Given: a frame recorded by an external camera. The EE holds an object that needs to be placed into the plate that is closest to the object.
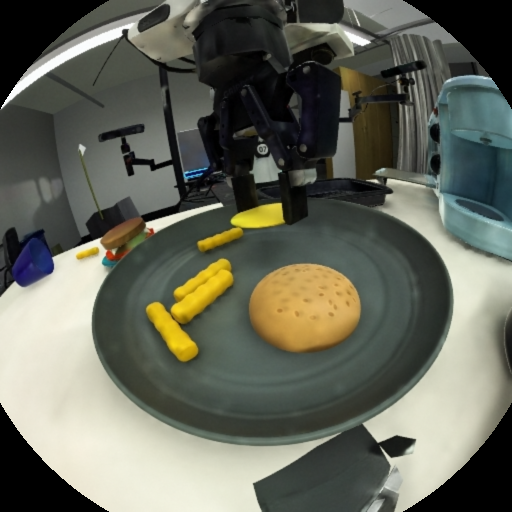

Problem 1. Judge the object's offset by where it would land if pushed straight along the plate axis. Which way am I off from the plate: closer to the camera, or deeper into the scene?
Deeper into the scene.

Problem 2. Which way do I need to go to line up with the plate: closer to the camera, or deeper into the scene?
Closer to the camera.

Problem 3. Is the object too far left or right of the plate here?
right
